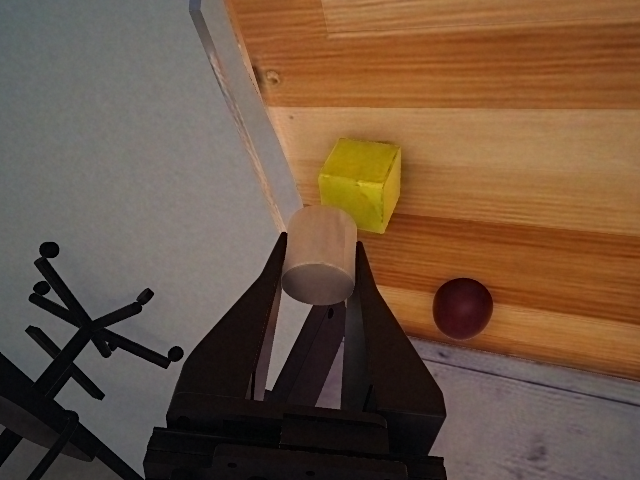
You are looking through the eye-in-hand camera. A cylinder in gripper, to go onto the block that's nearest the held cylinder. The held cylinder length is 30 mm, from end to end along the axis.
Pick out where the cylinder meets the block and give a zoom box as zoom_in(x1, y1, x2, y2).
zoom_in(230, 120, 440, 330)
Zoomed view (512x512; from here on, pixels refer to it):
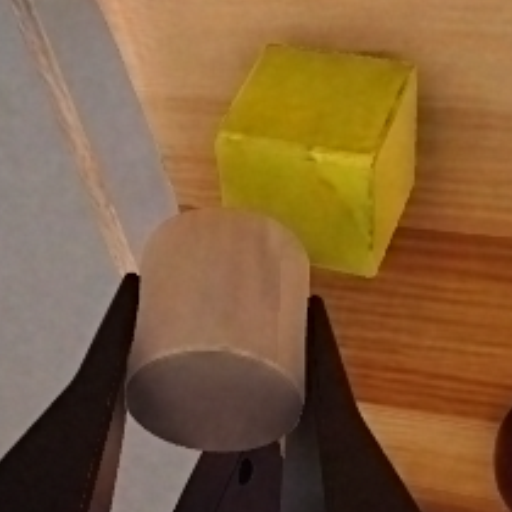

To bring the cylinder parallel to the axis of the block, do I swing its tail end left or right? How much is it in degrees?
17° left

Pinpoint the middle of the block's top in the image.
[294, 210]

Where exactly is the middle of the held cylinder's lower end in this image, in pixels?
[225, 261]

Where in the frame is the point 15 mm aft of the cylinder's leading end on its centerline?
[219, 330]

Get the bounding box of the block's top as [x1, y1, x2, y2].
[210, 137, 375, 280]

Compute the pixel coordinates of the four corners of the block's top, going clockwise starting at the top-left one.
[210, 137], [370, 162], [375, 280], [227, 253]

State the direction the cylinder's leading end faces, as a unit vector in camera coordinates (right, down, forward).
[0.07, -0.76, 0.64]

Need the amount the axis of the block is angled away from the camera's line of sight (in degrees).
46

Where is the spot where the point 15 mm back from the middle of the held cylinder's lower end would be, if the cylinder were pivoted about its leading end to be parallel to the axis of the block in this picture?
[192, 323]

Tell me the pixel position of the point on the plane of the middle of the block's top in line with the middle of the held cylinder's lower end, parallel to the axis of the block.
[258, 200]

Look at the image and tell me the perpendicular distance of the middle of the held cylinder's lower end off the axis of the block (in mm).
6.9
